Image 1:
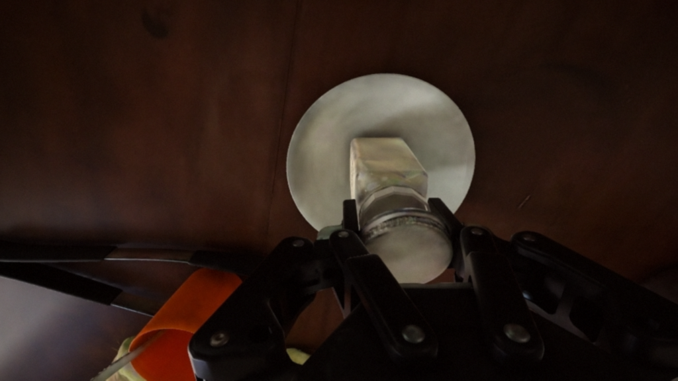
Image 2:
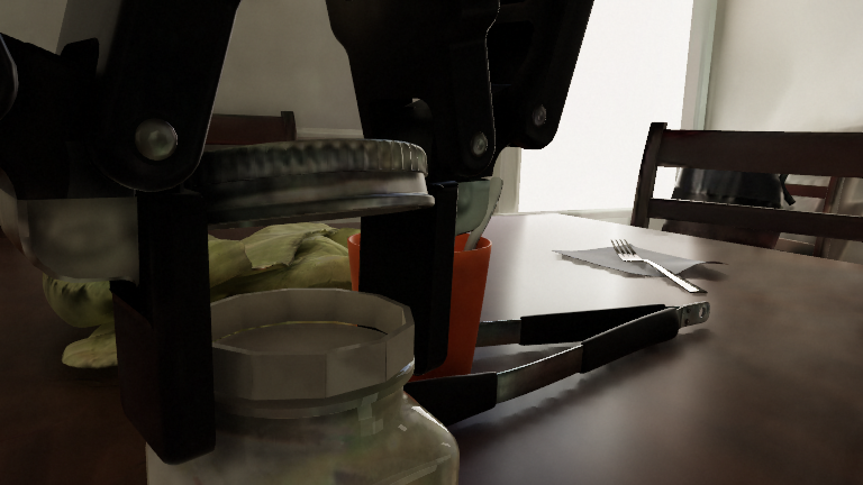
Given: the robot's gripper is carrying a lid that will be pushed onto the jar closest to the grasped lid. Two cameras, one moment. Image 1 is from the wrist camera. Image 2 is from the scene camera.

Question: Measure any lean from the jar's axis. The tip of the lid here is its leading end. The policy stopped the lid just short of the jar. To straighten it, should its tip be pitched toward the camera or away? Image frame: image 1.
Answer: Its tip should be pitched away from the camera.
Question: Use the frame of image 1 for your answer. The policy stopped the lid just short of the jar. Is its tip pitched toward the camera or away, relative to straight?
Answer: Its tip is pitched toward the camera.
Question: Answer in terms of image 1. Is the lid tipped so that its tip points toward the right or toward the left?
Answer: Its tip points toward the right.
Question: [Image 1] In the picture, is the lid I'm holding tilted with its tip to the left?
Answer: No
